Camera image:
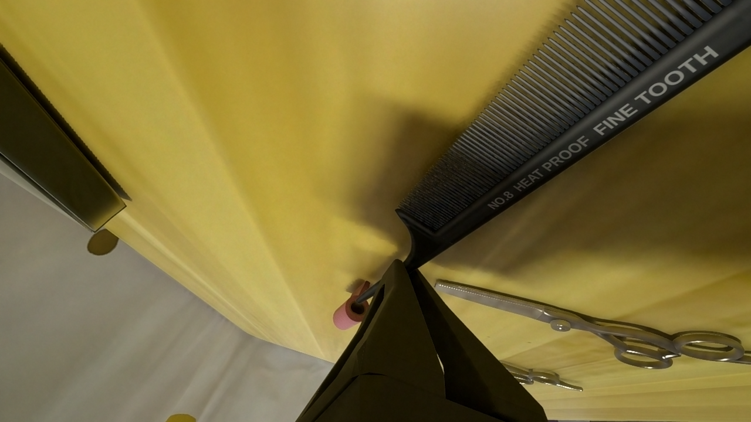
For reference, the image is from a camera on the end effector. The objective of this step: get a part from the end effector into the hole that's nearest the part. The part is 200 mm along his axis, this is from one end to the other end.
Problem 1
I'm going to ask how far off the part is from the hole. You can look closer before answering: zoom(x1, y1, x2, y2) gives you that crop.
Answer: zoom(300, 250, 400, 350)
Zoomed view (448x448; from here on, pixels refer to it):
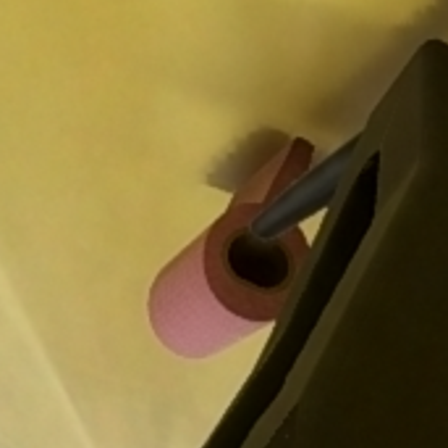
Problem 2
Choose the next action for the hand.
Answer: Tilt the part's tail end 4 degrees left, pivoting on its leading end. Shift the part 2 mm right and 3 mm down in the image. Then push it straight in.
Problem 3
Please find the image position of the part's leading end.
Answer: (258, 232)
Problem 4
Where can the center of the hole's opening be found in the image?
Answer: (258, 260)
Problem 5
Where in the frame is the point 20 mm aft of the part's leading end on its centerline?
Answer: (311, 197)
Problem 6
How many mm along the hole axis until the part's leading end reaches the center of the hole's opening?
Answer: 6 mm
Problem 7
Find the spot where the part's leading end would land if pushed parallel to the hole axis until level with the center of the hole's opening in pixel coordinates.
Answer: (247, 241)
